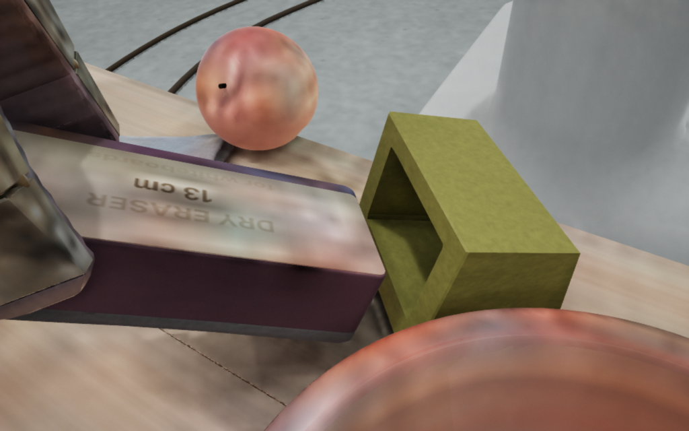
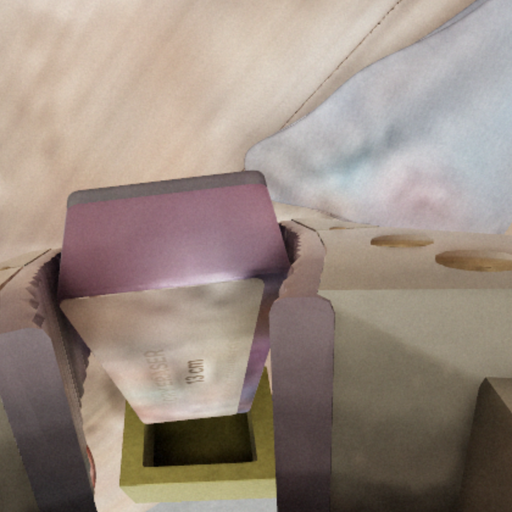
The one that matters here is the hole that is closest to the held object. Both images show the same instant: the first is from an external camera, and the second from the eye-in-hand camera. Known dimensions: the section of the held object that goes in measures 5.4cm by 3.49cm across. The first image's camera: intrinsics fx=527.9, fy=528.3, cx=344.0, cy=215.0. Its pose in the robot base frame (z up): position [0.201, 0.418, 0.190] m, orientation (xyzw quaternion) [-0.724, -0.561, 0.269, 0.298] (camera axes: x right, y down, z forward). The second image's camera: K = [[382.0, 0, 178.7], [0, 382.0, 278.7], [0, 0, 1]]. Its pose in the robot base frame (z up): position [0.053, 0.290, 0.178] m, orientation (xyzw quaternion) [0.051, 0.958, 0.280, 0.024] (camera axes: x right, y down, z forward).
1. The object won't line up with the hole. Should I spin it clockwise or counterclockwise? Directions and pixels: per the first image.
Spin it 3° clockwise.

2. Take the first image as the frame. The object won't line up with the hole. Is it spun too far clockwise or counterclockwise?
It's spun 3° too far counterclockwise.

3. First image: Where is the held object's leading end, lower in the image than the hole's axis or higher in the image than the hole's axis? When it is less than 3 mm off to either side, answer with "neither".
Lower

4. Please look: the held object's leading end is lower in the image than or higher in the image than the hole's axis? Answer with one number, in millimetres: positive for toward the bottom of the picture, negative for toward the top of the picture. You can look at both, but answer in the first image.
12.3

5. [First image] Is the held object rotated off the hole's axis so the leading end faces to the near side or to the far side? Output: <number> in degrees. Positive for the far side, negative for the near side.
4

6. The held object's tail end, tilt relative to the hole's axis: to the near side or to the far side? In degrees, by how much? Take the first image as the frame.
Near side, 4°
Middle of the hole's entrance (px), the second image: (197, 425)

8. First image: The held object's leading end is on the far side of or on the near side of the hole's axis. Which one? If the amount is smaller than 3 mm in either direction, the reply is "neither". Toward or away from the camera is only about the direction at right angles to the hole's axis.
Far side

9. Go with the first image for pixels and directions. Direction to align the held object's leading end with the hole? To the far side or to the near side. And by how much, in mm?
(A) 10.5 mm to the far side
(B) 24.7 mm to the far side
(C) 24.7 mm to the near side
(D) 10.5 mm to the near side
D
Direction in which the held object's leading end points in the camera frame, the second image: [0.07, 0.53, 0.84]
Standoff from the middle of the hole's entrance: 14.4 mm
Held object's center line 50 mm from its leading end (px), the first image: (224, 243)
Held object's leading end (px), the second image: (192, 385)
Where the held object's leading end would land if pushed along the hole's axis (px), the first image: (387, 261)
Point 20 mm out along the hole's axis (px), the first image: (349, 228)
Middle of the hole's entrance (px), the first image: (399, 229)
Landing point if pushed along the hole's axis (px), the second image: (194, 396)
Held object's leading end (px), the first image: (353, 261)
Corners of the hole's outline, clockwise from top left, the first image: (391, 145), (443, 245), (407, 321), (366, 217)
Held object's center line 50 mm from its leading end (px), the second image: (187, 348)
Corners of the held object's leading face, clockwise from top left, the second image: (142, 359), (236, 348), (248, 413), (144, 424)
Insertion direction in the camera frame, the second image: [0.11, 0.64, 0.76]

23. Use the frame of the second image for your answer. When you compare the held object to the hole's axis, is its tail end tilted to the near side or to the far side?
Near side

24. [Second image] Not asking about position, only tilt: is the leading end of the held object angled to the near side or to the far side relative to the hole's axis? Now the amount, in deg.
Far side, 8°
